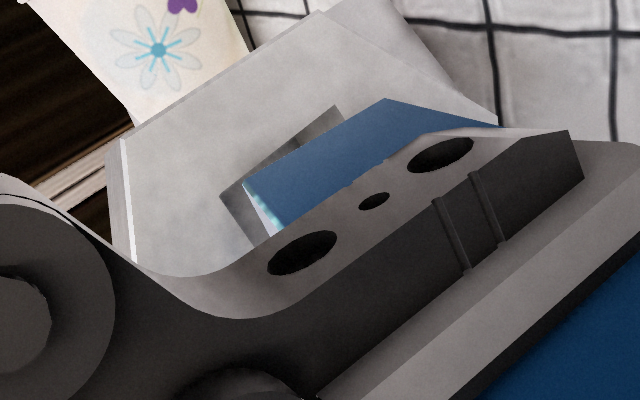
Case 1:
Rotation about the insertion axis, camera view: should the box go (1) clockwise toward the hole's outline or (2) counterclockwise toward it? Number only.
2
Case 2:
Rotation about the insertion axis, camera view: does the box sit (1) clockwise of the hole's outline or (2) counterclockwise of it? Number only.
1
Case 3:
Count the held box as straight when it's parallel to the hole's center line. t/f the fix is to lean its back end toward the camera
false
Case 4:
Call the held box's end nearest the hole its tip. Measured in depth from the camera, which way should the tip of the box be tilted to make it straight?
Toward the camera
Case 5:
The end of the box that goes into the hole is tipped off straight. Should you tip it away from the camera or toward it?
toward
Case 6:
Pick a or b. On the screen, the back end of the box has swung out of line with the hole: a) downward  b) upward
a
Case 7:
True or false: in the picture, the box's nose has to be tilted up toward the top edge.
False
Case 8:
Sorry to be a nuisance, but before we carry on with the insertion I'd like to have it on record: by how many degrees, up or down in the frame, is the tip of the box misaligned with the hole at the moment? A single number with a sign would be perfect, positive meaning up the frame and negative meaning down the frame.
+16°
